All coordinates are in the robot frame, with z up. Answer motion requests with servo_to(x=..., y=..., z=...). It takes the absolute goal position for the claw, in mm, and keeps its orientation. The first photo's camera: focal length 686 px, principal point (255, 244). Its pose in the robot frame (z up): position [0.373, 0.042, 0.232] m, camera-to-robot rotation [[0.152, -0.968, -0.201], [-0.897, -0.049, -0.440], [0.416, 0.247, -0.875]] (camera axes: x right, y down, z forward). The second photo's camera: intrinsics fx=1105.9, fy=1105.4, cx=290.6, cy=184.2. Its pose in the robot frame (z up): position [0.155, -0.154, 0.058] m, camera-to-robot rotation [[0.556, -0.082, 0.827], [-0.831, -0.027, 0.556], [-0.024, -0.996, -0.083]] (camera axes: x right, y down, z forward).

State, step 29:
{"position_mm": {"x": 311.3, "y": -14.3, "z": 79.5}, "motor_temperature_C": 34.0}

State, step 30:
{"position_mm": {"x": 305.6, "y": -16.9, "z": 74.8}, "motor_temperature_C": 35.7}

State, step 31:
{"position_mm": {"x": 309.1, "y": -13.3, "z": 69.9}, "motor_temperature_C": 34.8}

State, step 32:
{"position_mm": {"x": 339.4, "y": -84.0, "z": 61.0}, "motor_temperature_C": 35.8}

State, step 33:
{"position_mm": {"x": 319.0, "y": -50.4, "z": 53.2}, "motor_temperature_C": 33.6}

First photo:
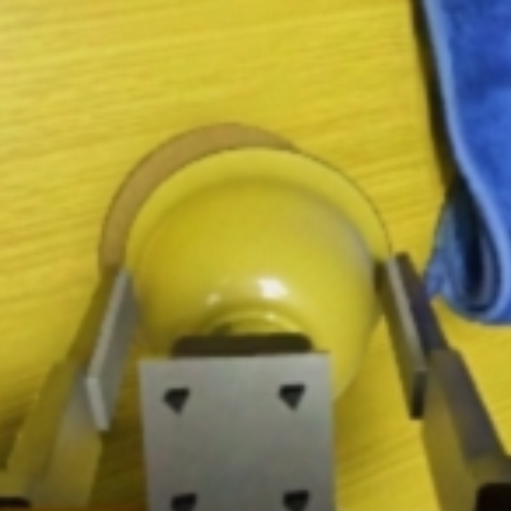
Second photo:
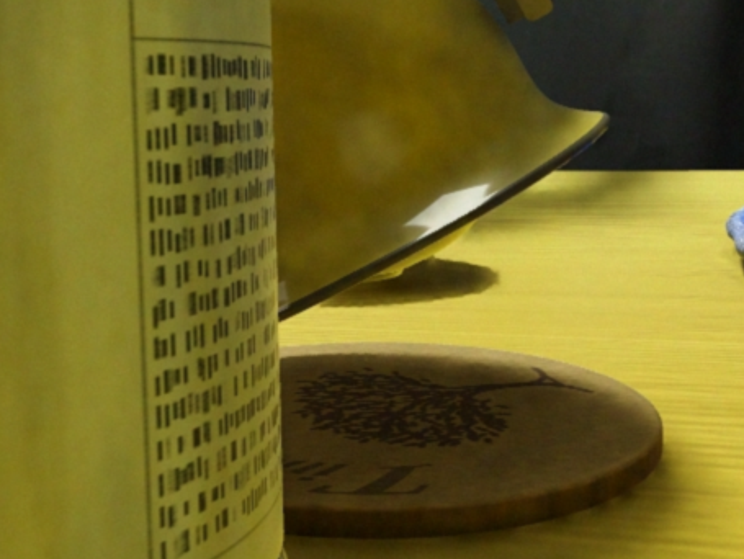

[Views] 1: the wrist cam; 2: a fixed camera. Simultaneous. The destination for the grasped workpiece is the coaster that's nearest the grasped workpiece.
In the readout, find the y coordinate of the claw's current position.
-50.4

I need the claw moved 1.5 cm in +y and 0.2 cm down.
servo_to(x=319.0, y=-35.4, z=51.2)

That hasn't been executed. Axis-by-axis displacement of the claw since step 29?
{"x": 7.7, "y": -36.1, "z": -26.3}
